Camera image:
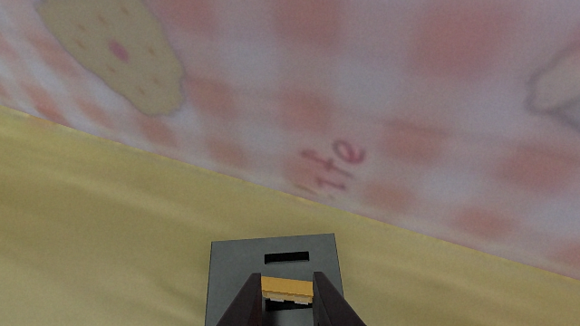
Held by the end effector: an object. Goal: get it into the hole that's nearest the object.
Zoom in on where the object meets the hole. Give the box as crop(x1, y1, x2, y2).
crop(240, 226, 340, 326)
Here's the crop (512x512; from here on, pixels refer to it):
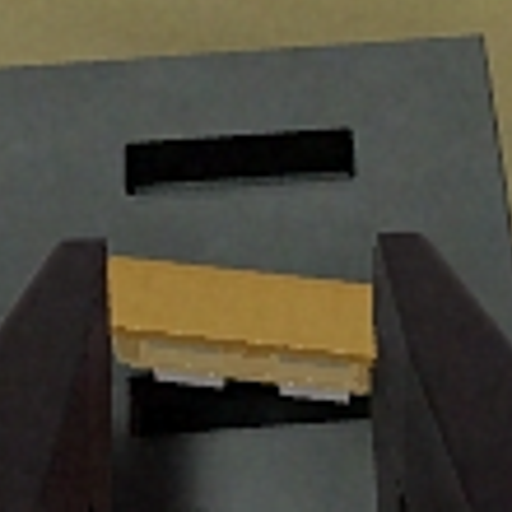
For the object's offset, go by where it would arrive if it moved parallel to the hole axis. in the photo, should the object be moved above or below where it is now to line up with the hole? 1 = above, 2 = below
1
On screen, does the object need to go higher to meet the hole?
Yes
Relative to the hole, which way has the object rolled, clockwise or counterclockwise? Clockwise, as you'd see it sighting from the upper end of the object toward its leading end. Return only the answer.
Clockwise
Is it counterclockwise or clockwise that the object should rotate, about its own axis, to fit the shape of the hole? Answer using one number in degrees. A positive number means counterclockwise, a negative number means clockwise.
10
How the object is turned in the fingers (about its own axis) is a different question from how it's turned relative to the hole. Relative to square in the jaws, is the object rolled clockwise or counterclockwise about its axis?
Clockwise
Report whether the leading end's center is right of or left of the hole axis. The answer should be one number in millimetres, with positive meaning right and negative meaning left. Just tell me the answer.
0.2
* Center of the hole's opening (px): (252, 396)
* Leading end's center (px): (252, 387)
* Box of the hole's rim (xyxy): [127, 357, 380, 437]
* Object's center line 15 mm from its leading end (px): (245, 320)
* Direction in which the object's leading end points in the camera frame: [0.03, 0.63, 0.78]
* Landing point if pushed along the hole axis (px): (254, 407)
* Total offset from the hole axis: 0.7 mm
